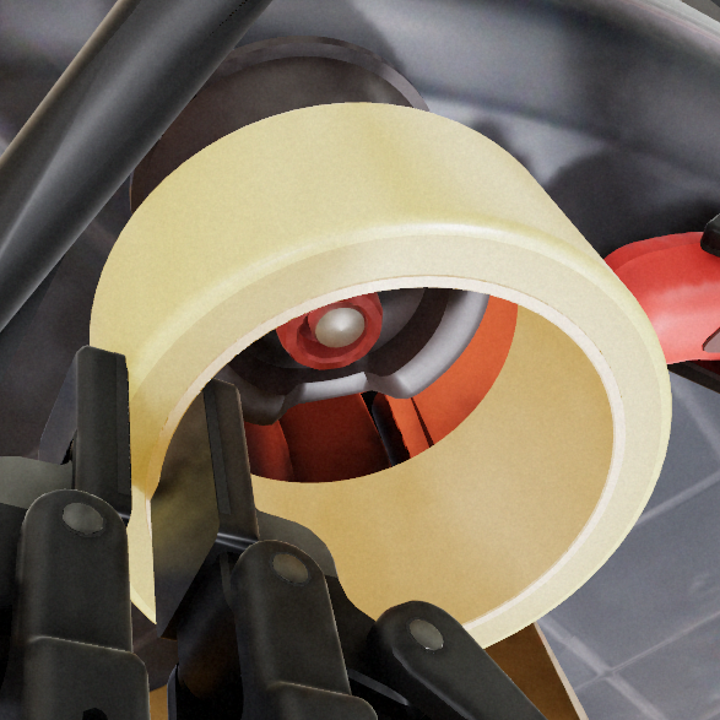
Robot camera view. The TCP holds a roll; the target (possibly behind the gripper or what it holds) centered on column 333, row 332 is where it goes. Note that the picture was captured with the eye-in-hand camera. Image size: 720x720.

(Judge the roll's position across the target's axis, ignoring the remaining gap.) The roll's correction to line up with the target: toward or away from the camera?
Away
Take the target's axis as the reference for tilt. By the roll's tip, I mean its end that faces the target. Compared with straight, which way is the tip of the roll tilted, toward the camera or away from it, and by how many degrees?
Away from the camera, 8.0°
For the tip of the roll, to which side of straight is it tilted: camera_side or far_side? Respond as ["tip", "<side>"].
["tip", "far_side"]
